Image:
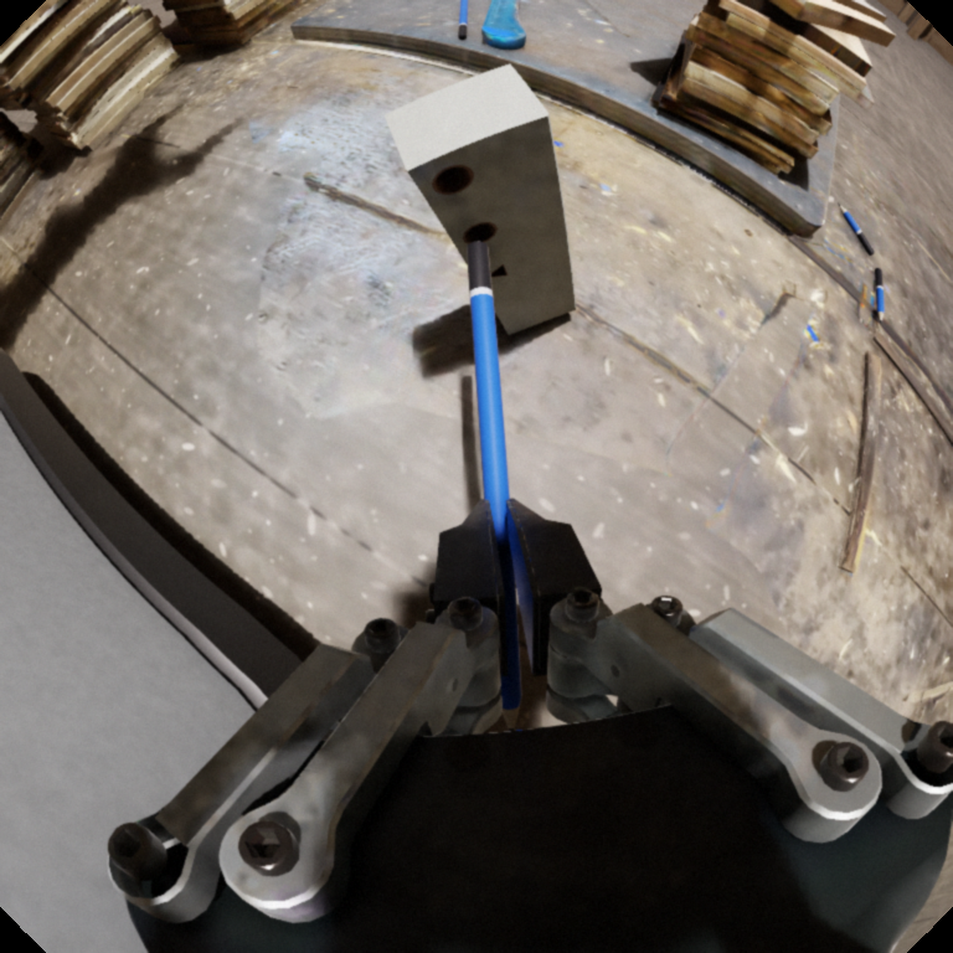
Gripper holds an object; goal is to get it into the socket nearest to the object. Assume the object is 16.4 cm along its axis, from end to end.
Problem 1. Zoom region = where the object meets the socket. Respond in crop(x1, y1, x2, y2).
crop(420, 200, 550, 330)
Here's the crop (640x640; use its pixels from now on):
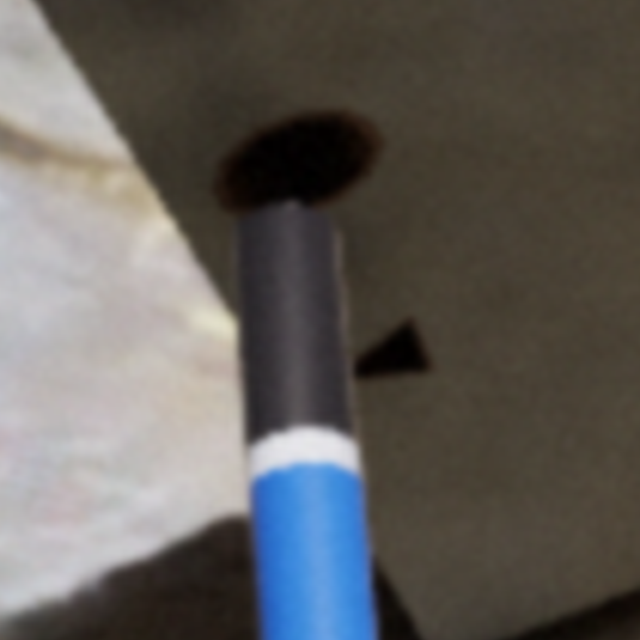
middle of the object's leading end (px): x=282, y=218
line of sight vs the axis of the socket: 55.3°
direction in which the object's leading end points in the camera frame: [-0.07, -0.99, 0.09]
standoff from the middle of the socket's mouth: 6 mm
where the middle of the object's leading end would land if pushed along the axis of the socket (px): x=257, y=160
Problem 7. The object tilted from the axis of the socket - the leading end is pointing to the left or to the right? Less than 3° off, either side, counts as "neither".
right
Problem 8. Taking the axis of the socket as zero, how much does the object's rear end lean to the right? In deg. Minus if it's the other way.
-14.3
